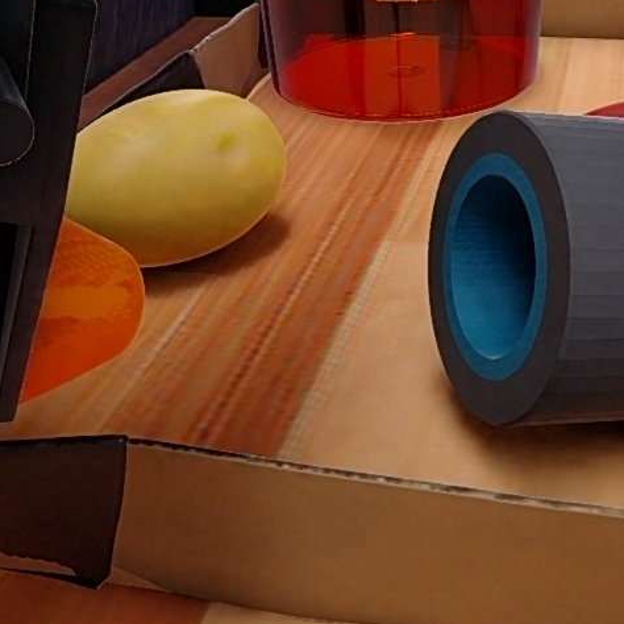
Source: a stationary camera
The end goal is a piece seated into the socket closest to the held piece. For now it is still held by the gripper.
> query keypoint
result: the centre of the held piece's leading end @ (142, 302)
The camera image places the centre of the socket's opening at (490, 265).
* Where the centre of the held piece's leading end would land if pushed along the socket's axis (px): (511, 300)
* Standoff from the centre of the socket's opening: 49.9 mm
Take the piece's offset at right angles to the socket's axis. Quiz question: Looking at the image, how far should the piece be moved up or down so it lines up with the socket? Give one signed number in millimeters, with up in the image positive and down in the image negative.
+4.8 mm
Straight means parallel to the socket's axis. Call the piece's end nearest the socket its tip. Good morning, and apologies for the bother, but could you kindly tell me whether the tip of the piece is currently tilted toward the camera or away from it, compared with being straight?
Away
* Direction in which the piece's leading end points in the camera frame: [0.89, 0.07, 0.46]
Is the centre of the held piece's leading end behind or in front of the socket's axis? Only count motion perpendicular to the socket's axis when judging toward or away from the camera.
In front
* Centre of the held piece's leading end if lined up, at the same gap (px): (134, 261)
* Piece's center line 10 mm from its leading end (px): (55, 301)
